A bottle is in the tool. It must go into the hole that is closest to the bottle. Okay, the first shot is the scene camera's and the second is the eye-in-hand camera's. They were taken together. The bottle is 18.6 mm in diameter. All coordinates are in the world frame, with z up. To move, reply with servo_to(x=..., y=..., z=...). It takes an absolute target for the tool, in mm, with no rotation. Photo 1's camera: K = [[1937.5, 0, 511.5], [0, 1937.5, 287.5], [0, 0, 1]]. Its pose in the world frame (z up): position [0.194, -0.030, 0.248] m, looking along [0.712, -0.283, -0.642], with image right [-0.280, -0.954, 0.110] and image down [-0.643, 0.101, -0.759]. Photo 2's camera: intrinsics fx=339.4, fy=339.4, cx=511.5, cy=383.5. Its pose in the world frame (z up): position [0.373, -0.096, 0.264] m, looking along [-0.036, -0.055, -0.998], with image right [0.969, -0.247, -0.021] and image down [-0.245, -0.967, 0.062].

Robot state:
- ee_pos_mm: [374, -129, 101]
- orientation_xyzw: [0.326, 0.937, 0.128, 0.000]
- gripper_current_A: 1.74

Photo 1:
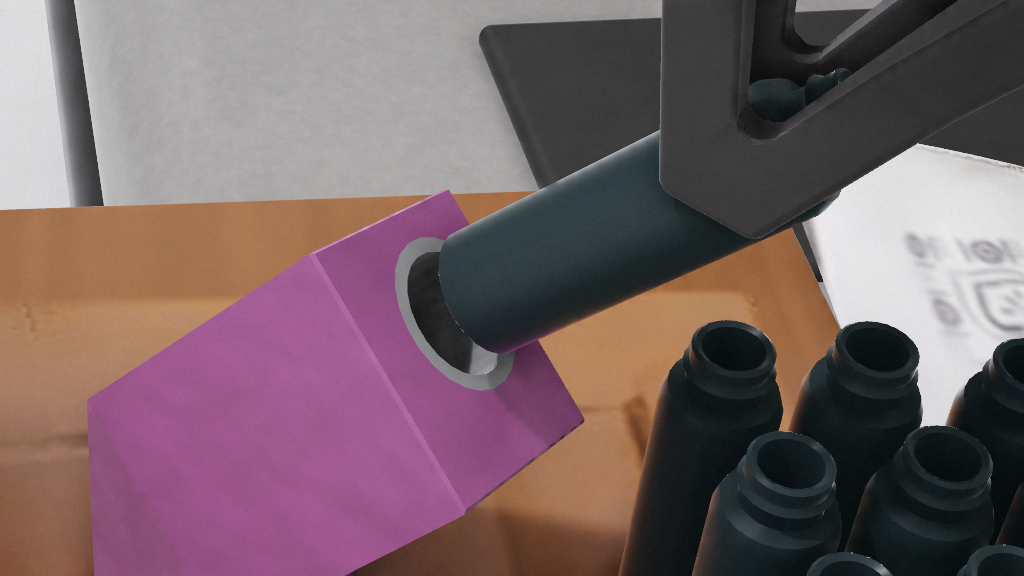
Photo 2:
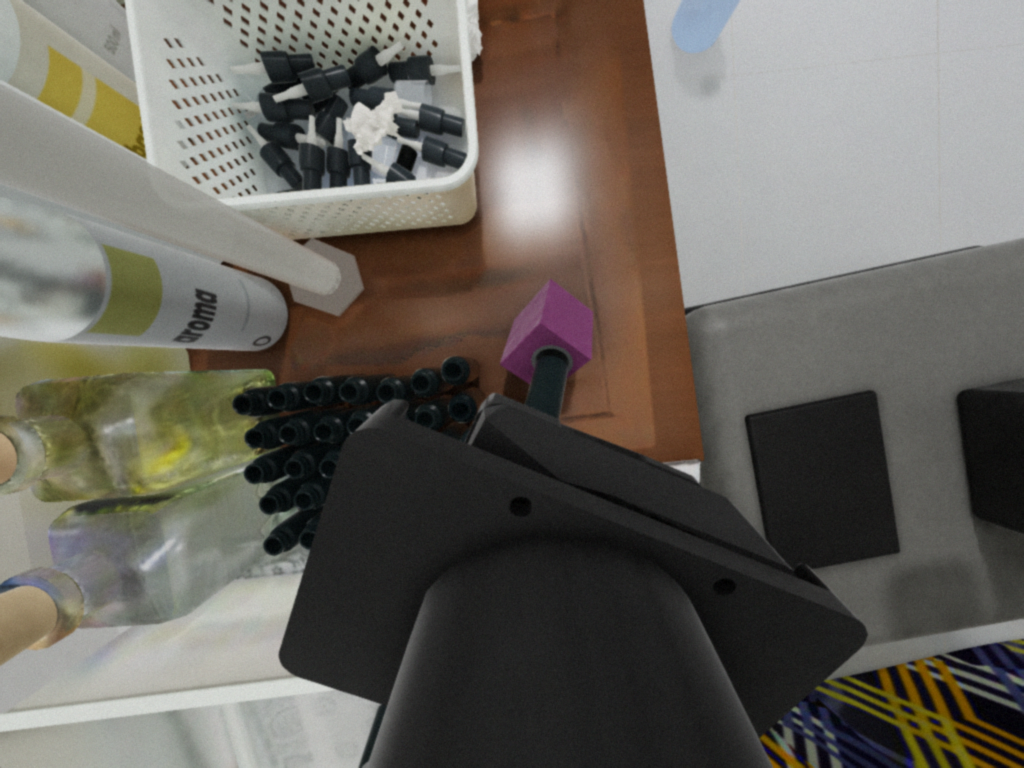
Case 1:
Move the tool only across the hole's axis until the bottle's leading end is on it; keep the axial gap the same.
servo_to(x=373, y=-129, z=101)
